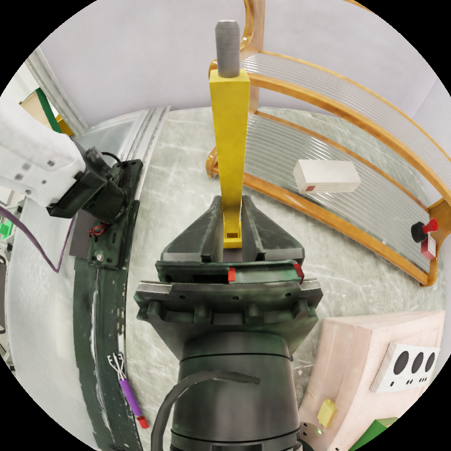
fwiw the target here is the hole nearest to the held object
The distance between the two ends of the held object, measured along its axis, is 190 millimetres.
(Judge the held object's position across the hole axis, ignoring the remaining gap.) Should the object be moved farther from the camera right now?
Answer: No
